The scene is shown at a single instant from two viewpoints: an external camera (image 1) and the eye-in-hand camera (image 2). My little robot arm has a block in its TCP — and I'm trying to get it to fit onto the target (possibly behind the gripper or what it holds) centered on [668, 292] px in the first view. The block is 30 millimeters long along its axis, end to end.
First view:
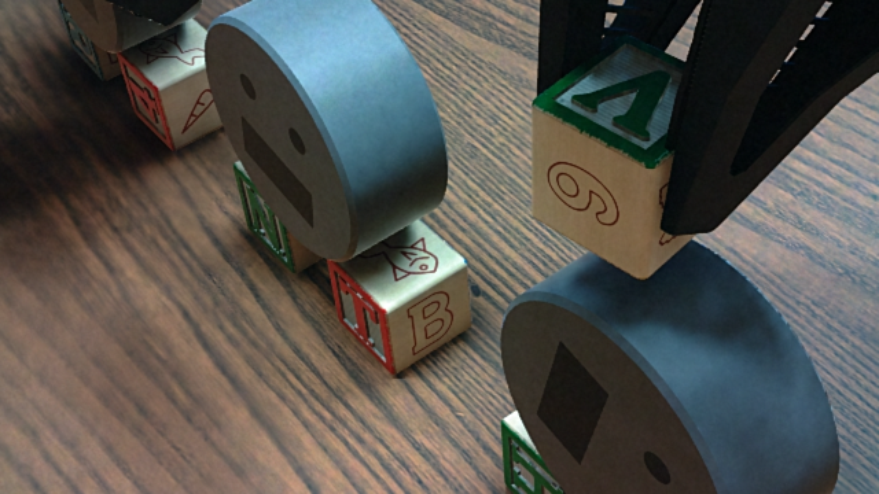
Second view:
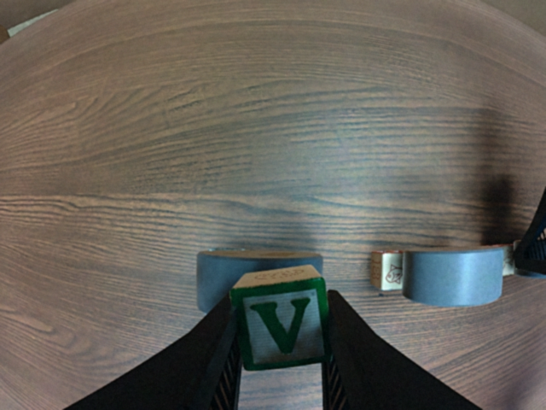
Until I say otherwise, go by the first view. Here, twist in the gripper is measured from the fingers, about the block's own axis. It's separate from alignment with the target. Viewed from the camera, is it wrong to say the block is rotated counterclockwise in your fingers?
No

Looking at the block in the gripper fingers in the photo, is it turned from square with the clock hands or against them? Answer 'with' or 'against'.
against

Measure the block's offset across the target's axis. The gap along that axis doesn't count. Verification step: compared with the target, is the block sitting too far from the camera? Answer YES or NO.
YES

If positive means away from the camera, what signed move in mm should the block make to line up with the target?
-10 mm

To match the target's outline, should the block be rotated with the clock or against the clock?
with

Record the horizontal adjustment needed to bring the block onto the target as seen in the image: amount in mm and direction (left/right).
9 mm right
